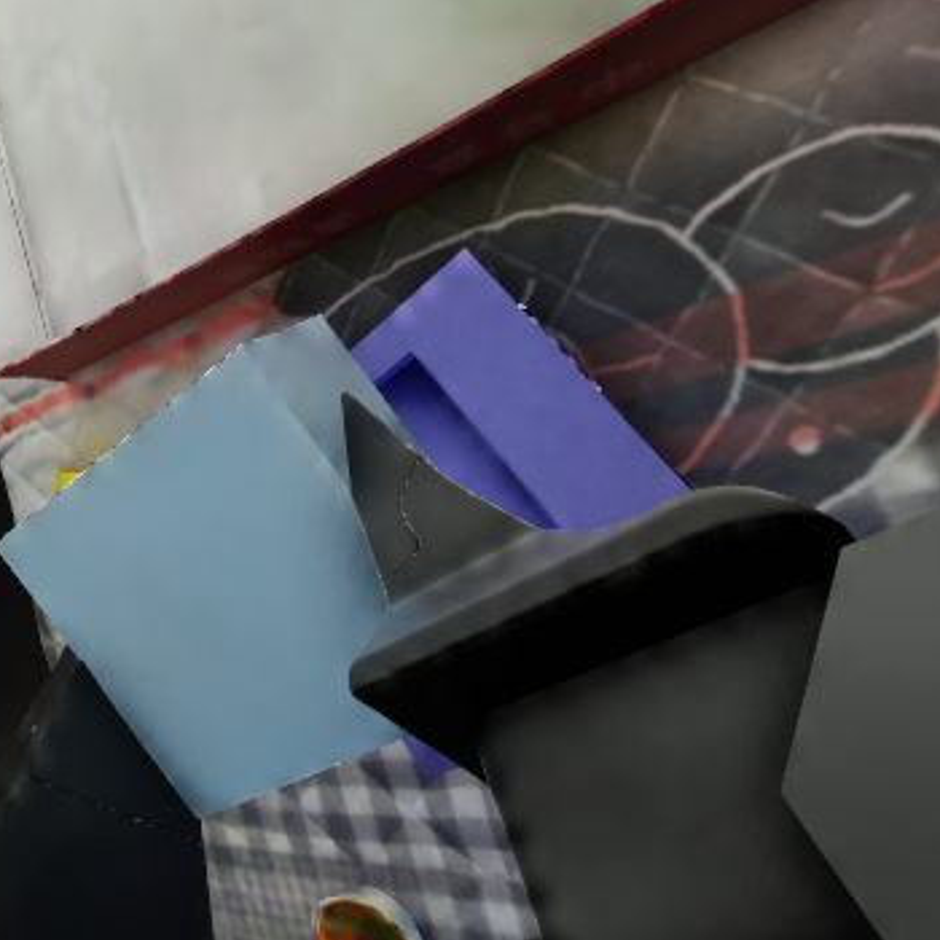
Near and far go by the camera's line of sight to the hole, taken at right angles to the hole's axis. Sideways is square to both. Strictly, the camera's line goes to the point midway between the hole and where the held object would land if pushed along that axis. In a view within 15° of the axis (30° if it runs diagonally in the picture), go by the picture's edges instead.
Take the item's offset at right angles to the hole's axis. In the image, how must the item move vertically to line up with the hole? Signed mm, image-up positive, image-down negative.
-14.8 mm
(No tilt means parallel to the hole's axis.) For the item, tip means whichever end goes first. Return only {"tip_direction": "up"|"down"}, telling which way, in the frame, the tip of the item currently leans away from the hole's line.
{"tip_direction": "up"}
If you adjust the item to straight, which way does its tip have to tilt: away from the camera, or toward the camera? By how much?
Toward the camera, 7 degrees
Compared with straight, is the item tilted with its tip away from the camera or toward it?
It's tilted with its tip away from the camera.
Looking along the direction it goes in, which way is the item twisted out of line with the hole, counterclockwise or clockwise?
It's twisted 5° clockwise out of line.
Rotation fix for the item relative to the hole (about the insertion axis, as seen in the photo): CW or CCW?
CCW
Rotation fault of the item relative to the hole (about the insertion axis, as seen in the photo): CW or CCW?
CW
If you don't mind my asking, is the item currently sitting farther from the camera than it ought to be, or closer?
farther
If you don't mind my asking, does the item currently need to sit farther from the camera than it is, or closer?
closer
